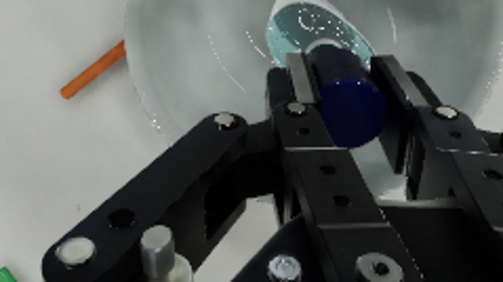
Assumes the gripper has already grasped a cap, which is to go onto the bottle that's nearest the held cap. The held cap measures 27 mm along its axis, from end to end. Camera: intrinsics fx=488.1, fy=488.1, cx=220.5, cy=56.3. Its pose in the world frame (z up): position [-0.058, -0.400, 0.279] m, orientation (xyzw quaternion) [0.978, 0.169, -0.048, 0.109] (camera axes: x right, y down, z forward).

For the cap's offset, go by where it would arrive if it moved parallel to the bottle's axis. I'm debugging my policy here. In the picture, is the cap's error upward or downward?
Downward
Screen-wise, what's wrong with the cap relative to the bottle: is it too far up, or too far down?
It's too far down on the screen.
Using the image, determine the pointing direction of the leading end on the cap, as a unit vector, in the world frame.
[-0.16, 0.17, -0.97]
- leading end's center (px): (332, 78)
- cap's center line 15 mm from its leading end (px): (340, 98)
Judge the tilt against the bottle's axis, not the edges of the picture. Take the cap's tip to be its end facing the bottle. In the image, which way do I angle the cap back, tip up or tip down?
Tip down
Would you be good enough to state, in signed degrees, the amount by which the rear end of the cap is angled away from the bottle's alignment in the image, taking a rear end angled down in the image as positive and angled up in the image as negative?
+12.3°
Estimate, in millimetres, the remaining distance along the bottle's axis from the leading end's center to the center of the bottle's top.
Unclear from nearly end-on: about 5 to 25 mm. A look from the side would help.
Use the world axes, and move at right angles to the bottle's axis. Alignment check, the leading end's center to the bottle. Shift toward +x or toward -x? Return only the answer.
-x
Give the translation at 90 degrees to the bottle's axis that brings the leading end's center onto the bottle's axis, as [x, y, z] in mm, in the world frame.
[-2.9, 3.3, 0.0]
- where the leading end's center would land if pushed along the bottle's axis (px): (328, 69)
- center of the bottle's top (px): (324, 58)
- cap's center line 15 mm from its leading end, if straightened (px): (336, 89)
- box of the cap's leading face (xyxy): [298, 46, 366, 107]
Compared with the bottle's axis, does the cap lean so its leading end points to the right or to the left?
left
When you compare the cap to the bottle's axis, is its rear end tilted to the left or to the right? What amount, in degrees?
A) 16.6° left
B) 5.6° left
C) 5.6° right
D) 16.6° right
C
